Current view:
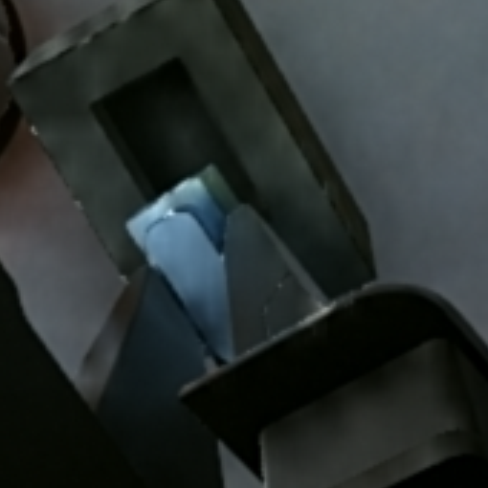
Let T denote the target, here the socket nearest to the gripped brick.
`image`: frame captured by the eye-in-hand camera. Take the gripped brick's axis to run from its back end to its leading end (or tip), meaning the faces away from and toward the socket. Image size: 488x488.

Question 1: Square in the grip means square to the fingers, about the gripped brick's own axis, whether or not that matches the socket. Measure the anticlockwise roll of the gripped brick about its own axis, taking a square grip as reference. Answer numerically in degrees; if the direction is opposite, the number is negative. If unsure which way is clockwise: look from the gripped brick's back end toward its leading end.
0
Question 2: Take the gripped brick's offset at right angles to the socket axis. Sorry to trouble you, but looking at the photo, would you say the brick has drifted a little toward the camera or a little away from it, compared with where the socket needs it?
away
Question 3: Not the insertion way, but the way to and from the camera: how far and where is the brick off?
15 mm too far from the camera
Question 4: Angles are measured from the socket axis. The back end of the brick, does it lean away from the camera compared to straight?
No
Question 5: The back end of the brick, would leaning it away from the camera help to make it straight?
Yes
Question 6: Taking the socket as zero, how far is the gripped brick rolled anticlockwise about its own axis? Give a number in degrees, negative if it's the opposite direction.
6
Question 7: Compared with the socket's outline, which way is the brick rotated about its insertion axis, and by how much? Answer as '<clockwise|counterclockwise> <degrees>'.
counterclockwise 6
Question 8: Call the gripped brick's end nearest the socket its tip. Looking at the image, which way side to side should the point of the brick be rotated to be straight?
Left
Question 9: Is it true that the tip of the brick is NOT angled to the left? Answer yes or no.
yes
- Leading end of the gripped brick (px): (226, 262)
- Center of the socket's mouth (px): (181, 162)
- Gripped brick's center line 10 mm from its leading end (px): (212, 279)
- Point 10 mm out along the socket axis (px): (176, 181)
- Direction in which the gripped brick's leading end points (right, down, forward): [0.35, -0.15, 0.92]
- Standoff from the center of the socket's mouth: 4 mm
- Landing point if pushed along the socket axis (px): (227, 253)
